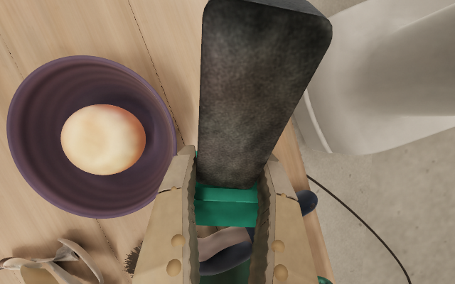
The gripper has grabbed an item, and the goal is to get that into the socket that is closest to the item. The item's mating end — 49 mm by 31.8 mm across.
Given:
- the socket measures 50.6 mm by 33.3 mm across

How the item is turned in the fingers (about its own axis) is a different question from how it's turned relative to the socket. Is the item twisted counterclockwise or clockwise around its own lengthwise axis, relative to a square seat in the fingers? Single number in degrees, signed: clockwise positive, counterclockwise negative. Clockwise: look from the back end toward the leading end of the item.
+2
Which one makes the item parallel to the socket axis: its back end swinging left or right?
Left
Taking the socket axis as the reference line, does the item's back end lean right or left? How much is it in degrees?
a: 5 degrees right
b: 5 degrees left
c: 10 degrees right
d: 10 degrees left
a
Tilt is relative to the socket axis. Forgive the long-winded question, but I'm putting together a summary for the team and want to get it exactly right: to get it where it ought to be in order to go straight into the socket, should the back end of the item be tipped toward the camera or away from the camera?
Away
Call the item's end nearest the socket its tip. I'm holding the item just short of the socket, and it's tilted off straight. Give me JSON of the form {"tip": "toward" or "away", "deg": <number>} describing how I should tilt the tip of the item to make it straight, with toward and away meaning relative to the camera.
{"tip": "toward", "deg": 10}
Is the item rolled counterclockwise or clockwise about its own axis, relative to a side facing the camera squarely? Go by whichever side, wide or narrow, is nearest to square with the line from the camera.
Counterclockwise
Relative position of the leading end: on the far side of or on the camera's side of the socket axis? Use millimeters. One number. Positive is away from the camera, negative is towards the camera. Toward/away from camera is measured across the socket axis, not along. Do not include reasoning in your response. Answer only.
-1.7
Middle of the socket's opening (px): (224,173)
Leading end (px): (224,172)
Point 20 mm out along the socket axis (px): (225,158)
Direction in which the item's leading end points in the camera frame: [-0.15, 0.65, 0.75]
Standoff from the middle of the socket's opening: 4.5 mm
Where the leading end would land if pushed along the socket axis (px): (224,175)
